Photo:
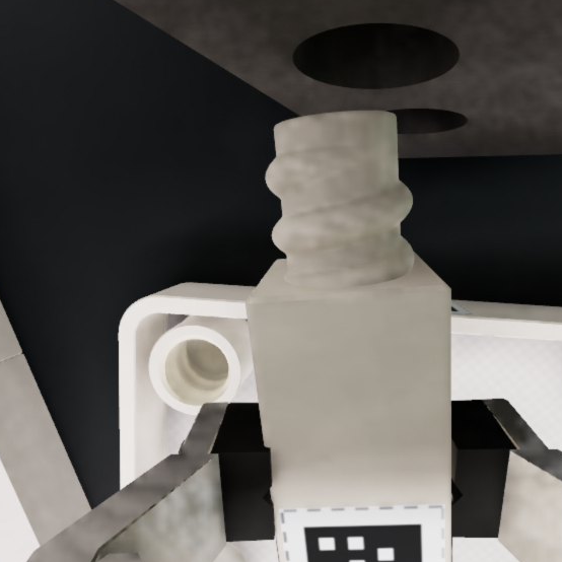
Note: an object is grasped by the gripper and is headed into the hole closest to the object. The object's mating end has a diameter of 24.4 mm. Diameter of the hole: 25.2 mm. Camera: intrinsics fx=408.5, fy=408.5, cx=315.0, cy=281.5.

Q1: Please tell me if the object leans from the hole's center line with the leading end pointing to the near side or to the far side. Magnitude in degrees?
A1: Near side, 7°
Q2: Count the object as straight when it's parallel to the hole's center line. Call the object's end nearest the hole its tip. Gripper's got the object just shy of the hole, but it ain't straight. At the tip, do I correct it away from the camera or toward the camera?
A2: Away
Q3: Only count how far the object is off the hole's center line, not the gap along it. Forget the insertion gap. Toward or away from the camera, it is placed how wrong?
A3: Too far away from the camera
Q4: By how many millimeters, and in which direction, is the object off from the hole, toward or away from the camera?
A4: 1.8 mm away from the camera
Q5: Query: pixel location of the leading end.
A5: (334, 120)
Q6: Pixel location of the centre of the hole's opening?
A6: (373, 62)
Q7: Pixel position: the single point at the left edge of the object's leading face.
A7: (274, 126)
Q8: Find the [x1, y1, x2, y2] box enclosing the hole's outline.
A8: [293, 23, 459, 89]
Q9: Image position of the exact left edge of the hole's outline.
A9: (293, 62)
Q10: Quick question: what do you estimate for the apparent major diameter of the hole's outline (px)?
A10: 167 px
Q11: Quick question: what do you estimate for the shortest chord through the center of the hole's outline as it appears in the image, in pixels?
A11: 66 px
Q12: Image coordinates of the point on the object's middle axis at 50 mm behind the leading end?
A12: (352, 394)
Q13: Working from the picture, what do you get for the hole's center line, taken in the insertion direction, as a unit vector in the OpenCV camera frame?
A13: [0.03, -0.99, -0.14]
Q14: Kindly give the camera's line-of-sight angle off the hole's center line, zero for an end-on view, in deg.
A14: 70°
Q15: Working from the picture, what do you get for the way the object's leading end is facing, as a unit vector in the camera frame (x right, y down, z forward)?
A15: [-0.08, -0.97, -0.25]
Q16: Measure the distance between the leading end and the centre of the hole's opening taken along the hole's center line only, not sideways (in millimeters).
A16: 8.3 mm
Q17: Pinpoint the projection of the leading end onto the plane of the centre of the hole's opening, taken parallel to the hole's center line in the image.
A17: (336, 66)
